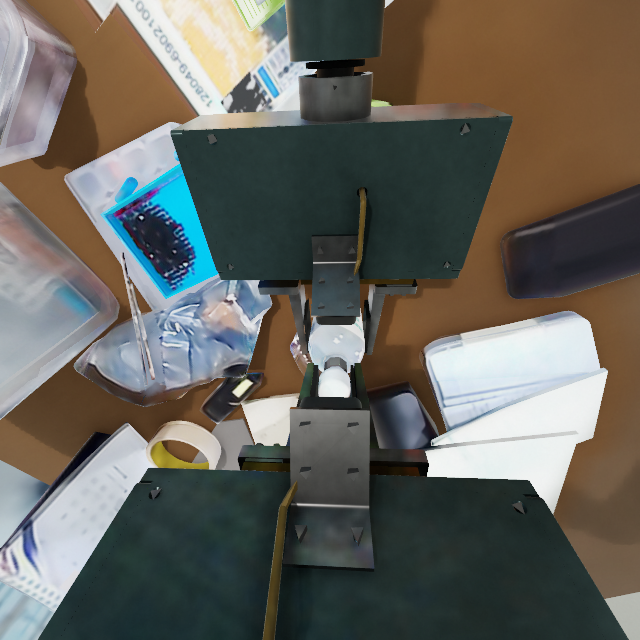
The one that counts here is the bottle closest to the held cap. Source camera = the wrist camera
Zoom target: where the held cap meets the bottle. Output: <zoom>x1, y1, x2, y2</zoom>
<zoom>280, 330, 380, 430</zoom>
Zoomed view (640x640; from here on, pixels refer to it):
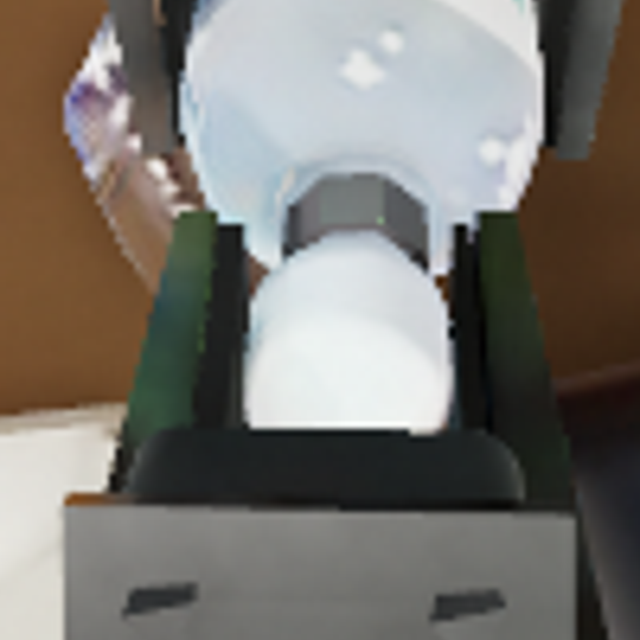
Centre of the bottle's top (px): (356, 283)
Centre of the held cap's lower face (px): (348, 330)
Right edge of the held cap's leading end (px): (450, 334)
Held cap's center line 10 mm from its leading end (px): (346, 383)
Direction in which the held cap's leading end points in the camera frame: [0.07, -0.35, 0.94]
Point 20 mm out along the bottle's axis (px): (353, 410)
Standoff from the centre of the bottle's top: 4.3 mm
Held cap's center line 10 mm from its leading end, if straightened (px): (346, 394)
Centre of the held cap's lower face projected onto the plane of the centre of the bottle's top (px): (349, 304)
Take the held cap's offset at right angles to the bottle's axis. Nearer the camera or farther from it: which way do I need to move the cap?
Nearer the camera.
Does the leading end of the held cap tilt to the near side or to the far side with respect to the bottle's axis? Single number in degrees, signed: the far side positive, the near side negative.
8
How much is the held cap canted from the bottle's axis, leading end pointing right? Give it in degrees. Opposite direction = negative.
0
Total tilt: 8 degrees
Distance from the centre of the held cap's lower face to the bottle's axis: 3.1 mm
